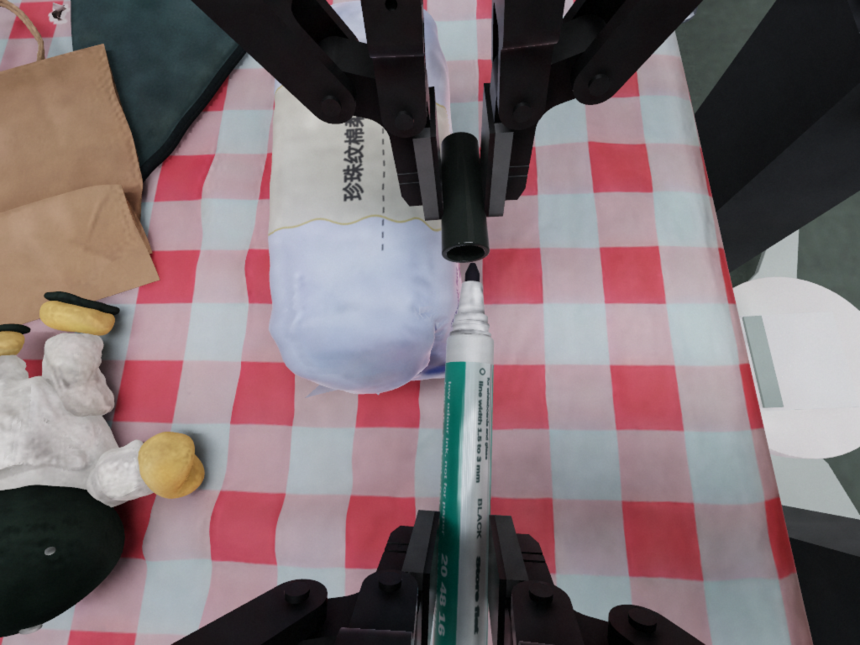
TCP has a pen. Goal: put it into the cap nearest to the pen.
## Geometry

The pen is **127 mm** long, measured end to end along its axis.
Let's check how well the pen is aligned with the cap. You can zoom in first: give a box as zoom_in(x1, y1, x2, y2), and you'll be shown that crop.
zoom_in(410, 220, 530, 340)
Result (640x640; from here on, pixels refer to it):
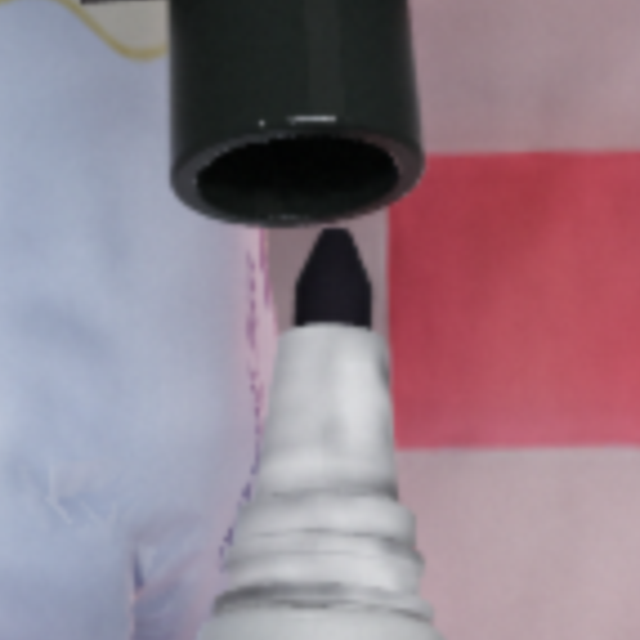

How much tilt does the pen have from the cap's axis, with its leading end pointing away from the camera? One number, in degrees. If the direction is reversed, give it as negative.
-2.1

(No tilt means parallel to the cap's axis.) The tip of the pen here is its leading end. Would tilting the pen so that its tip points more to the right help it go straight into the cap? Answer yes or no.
no

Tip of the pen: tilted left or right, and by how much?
Right by 5.1°

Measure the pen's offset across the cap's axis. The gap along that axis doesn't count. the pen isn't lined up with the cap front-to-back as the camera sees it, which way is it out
back, away from the camera

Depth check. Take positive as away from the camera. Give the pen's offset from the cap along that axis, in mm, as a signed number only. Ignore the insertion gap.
+4

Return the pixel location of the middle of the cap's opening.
(297, 179)

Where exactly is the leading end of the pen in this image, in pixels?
(335, 229)

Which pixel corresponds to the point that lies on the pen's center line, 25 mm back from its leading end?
(323, 606)

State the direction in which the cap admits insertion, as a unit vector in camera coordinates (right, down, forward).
[-0.03, -0.96, 0.26]

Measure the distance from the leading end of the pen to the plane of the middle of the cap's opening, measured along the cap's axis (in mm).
2 mm

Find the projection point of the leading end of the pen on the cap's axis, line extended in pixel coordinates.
(299, 206)

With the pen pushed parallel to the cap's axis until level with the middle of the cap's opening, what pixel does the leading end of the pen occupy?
(334, 203)
